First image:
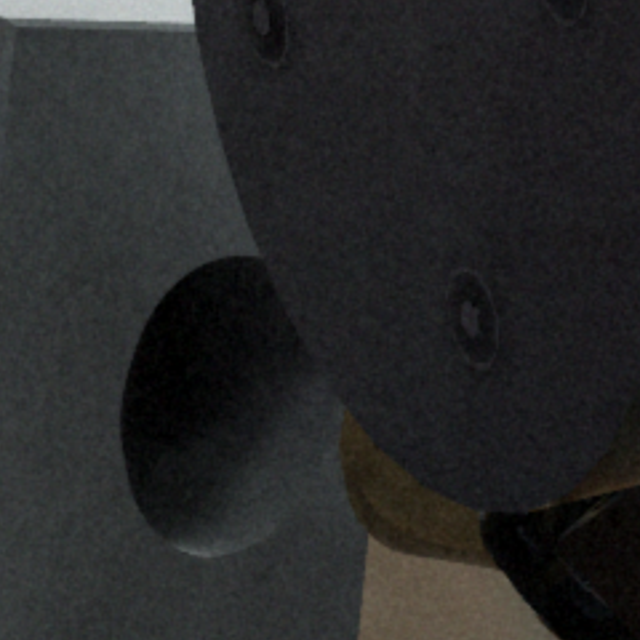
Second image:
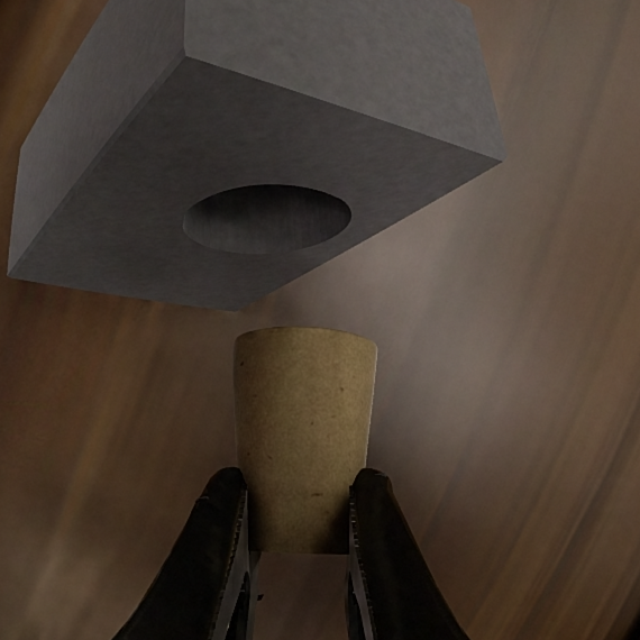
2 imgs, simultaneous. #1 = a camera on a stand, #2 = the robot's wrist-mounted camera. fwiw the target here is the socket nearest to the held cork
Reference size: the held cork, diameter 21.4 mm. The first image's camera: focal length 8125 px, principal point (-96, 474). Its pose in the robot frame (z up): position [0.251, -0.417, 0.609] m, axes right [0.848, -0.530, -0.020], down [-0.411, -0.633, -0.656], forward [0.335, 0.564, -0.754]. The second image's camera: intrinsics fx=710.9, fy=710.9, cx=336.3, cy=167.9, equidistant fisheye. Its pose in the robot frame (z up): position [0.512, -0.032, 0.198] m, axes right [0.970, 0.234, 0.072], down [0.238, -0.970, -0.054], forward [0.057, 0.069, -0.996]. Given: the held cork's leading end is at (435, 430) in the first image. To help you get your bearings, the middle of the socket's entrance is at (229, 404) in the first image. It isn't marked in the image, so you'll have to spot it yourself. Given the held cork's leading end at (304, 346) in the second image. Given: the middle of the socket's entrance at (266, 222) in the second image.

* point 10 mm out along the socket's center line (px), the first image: (313, 422)
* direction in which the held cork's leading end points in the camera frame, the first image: [-0.59, -0.19, 0.78]
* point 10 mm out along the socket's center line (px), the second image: (270, 283)
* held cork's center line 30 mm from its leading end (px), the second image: (298, 549)
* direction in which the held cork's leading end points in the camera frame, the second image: [0.02, -0.87, 0.50]
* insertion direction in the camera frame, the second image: [-0.10, -0.88, 0.46]
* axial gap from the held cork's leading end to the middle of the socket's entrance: 19 mm
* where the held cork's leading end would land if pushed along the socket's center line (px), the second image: (295, 226)
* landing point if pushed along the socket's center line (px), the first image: (269, 396)
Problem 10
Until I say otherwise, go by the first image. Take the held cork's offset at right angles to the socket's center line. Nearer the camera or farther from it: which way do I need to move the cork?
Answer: Nearer the camera.
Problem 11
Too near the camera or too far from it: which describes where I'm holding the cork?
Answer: Too far from it.
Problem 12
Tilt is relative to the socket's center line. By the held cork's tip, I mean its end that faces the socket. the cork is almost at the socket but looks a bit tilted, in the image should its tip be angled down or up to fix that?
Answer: its tip should be angled down.
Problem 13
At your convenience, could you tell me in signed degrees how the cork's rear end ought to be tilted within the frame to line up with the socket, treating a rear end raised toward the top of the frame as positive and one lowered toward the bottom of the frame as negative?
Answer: +3°
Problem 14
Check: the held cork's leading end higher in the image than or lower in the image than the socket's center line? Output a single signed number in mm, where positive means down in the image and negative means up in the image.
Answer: -1
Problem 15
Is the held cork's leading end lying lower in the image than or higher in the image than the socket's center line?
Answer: higher
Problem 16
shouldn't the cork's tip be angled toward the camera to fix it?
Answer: yes
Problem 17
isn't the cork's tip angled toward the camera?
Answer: no
